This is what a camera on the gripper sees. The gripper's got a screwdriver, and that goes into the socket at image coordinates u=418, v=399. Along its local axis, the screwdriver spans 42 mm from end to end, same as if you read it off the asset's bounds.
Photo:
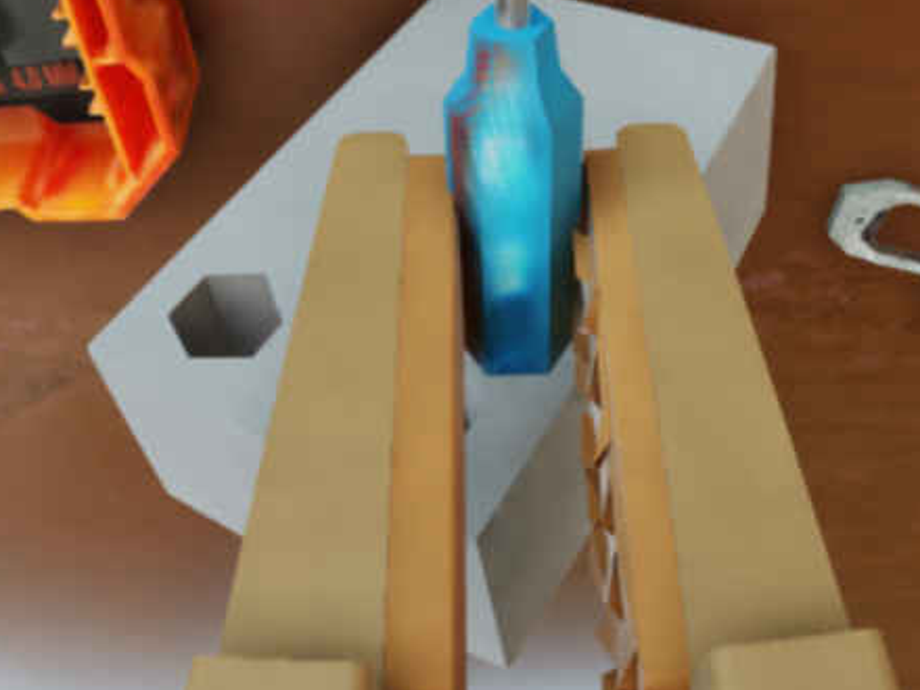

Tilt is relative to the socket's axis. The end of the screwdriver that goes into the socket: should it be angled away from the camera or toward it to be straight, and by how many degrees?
Away from the camera, 3°
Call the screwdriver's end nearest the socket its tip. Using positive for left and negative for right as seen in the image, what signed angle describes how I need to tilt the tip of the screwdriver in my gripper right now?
-5°
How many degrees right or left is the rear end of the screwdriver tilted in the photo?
5° right.
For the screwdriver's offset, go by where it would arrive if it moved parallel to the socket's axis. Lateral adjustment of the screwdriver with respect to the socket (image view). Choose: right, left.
Left
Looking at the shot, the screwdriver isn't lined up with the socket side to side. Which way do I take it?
Left
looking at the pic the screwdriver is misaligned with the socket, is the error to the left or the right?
to the right
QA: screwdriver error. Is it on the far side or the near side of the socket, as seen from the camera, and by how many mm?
Near side, 11.1 mm
